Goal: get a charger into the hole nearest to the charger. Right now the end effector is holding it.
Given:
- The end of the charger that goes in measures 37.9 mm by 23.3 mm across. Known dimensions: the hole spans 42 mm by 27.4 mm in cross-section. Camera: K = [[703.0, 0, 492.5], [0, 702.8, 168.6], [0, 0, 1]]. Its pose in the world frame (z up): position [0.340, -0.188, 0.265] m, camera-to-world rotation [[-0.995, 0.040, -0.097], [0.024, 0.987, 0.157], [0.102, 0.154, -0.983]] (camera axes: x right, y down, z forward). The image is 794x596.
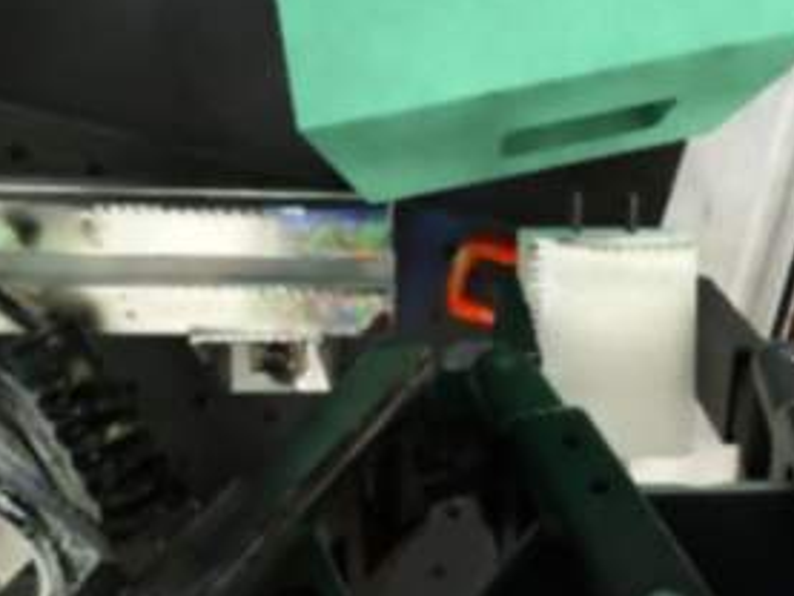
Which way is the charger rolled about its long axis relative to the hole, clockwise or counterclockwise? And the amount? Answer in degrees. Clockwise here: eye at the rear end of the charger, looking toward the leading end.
Clockwise, 1 degree
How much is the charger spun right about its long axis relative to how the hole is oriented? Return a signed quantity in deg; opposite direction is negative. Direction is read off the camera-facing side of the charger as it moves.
+1
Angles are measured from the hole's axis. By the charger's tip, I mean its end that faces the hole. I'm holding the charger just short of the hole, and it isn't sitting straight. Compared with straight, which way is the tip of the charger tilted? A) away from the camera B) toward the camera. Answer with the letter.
B
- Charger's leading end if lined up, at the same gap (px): (602, 198)
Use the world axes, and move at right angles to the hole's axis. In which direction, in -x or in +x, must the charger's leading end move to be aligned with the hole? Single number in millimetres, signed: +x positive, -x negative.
-1.5
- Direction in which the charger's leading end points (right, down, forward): [0.01, -1.00, 0.00]
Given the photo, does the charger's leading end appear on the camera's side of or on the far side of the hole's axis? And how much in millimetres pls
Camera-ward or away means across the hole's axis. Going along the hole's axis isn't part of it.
Can't tell exactly from this view: somewhere between 18.0 mm to the camera's side and 5.0 mm to the camera's side. A closer look or another angle would help.
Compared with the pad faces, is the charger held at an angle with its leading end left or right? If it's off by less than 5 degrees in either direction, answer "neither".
neither
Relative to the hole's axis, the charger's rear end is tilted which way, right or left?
Left
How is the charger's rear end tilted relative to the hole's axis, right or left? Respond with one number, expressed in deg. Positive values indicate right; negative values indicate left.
-14
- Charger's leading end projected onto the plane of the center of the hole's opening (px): (586, 122)
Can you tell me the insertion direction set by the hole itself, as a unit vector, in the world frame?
[0.15, -0.92, -0.37]
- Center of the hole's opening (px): (585, 130)
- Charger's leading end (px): (603, 193)
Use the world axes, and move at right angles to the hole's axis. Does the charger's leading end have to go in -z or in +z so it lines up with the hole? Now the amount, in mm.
Hard to tell from this view: probably between 11.0 mm -z and 0.0 mm. I'd look again from closer, or from another side.
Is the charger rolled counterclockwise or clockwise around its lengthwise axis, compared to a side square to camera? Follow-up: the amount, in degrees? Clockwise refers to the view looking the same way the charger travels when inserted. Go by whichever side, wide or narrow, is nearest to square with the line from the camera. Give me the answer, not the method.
Clockwise, 12 degrees
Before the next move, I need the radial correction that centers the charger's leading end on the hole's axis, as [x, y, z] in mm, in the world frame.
[-1.5, 2.6, -7.0]
